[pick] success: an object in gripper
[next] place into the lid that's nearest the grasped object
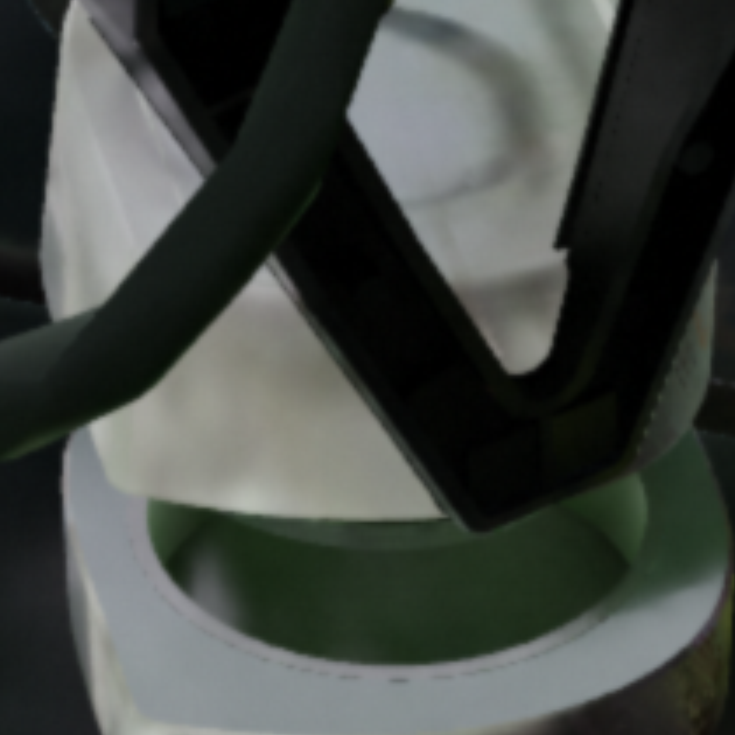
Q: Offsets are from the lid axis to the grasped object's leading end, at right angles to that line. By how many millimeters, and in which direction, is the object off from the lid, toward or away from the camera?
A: 3.8 mm away from the camera
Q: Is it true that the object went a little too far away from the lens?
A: Yes
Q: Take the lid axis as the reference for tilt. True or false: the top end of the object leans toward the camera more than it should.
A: False
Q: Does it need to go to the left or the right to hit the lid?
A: right
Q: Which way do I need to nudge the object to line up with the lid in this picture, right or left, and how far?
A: Right, 2.4 mm
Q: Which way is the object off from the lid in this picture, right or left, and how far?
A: Left, 2.4 mm
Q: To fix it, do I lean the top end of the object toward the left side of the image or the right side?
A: Left side
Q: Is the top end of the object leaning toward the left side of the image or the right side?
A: Right side
